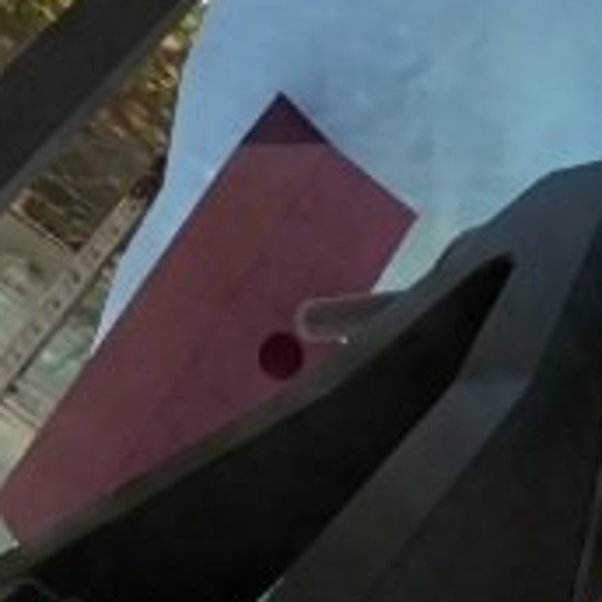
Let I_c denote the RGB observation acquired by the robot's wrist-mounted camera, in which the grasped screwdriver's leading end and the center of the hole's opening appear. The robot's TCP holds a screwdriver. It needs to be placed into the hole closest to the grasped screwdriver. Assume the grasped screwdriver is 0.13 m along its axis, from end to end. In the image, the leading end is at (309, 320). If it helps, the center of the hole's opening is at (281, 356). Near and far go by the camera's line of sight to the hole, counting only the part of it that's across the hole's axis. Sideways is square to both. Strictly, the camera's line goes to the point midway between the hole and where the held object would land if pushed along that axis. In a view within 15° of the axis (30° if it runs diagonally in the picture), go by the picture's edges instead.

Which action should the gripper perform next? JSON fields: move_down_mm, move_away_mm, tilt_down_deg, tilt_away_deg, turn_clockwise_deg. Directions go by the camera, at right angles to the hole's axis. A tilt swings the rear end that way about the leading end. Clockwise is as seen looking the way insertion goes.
{"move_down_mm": 7.0, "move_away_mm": 6.6, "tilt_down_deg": 8, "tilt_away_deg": 2, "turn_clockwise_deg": 0}
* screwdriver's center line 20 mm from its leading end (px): (368, 317)
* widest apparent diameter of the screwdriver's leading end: 40 px
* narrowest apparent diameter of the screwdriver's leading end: 35 px
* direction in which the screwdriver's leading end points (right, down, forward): [-0.47, 0.21, 0.85]
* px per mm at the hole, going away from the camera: 5.2
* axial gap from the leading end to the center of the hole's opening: 19.8 mm
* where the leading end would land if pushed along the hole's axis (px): (263, 305)
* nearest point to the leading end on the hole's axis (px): (329, 375)
